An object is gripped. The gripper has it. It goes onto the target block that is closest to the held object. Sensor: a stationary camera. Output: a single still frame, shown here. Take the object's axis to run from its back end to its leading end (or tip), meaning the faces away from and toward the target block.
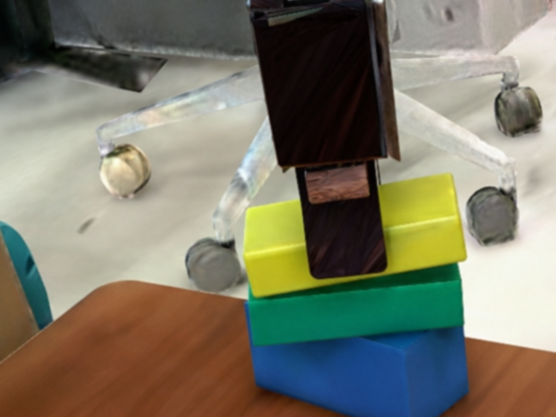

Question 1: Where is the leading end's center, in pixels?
(358, 257)
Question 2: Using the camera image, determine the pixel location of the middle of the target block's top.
(352, 268)
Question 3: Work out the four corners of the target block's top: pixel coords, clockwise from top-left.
(247, 257), (452, 236), (462, 280), (247, 302)
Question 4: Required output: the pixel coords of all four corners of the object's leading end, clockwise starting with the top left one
(256, 252), (460, 216), (468, 262), (253, 300)
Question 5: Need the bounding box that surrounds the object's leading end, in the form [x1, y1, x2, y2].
[253, 216, 468, 300]
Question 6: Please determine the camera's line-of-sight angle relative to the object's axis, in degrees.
63.0°
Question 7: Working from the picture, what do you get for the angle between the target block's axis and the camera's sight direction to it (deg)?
63.2°
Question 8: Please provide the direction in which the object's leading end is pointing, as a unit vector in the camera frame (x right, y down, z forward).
[0.21, 0.88, 0.43]
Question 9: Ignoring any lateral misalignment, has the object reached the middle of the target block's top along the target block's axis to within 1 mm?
No
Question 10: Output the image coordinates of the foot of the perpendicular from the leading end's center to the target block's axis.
(350, 251)
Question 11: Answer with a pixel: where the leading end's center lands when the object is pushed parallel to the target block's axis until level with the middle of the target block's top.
(360, 275)
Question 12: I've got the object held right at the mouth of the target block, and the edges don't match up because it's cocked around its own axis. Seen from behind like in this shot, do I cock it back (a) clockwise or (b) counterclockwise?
b
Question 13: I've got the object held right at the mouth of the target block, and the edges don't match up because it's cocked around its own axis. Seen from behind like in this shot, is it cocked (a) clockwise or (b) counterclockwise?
a
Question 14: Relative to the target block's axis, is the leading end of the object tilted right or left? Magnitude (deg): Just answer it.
Right, 5.3°
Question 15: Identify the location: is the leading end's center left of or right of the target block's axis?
Right
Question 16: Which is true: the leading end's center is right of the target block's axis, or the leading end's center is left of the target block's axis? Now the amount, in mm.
Right, 2.2 mm
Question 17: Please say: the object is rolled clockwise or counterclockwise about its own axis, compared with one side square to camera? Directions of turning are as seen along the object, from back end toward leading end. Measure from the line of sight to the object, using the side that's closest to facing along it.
Clockwise
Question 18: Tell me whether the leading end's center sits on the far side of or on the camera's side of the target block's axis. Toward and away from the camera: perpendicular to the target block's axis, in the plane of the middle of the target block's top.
Camera's side
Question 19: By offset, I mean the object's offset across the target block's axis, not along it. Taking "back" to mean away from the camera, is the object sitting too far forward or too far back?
too far forward
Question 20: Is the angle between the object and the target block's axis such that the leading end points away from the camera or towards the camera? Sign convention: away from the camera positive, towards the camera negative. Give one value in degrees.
0.6
